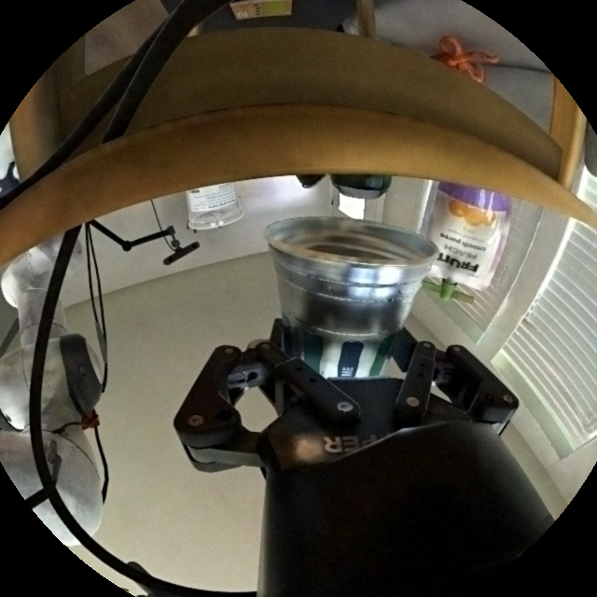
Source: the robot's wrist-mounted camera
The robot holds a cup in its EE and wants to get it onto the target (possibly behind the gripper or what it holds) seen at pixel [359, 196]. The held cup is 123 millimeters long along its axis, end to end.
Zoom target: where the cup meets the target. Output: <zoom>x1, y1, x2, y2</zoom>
<zoom>180, 90, 460, 370</zoom>
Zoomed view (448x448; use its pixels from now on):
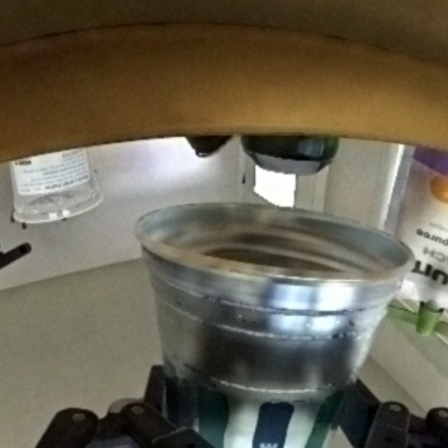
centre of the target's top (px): (286, 171)
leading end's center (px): (276, 224)
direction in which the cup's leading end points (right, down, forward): [0.03, -0.87, -0.49]
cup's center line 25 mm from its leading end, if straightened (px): (269, 286)
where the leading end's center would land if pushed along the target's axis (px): (280, 170)

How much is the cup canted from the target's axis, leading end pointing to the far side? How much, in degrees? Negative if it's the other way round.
11

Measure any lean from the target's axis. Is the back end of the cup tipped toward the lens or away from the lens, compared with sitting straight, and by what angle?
Toward the lens, 11°
